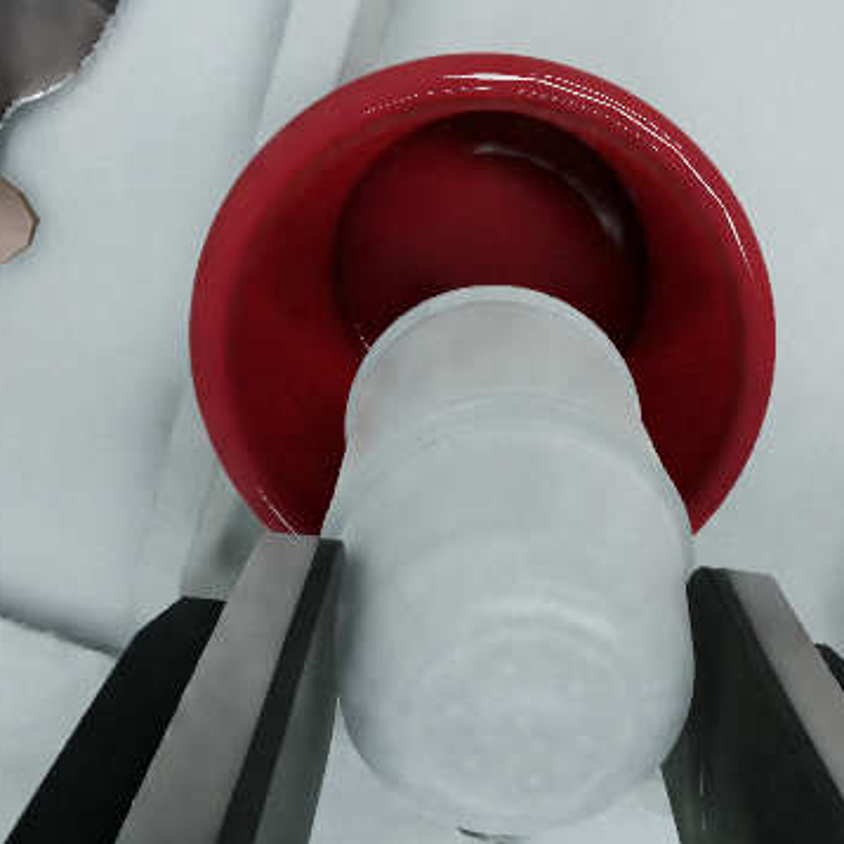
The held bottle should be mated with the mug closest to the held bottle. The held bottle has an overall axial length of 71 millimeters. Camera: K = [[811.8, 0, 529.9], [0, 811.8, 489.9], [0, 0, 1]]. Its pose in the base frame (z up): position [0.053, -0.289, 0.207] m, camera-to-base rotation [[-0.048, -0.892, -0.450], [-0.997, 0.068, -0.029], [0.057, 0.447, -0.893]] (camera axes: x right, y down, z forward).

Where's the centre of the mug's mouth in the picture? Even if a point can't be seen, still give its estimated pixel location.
x=485, y=382
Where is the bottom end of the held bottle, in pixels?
x=494, y=432
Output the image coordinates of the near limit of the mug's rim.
x=474, y=92
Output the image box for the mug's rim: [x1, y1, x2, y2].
[217, 98, 743, 597]
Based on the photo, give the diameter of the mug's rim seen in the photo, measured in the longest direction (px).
527 px
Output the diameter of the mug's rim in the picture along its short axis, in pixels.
499 px
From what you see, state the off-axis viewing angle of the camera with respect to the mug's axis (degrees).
19°
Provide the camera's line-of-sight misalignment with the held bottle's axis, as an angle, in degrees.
19°
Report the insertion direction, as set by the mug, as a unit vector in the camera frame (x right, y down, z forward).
[-0.06, -0.45, 0.89]
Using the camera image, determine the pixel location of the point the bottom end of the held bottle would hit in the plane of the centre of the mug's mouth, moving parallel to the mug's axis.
x=494, y=425
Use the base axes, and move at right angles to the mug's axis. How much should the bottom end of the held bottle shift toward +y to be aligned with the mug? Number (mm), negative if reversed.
+0.9
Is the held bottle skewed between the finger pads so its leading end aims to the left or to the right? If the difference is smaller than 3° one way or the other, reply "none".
none
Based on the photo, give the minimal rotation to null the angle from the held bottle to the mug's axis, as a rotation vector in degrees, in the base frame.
[-1, -4, 0]
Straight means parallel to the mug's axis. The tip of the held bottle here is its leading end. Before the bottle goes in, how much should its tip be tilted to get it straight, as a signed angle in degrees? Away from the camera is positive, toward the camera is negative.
-4°
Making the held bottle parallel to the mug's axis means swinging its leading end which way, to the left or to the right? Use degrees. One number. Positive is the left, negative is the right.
-1
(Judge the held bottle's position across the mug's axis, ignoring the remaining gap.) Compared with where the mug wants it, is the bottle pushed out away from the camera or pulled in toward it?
Pushed out
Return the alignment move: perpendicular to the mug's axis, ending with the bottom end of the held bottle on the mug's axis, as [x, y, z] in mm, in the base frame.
[7.3, 0.9, 0.0]
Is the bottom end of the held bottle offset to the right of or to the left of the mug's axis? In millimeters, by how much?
right, 1.2 mm
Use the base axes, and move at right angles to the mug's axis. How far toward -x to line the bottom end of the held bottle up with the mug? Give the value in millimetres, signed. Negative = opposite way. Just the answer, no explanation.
-7.3
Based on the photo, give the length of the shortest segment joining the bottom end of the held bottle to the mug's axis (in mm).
7.4 mm
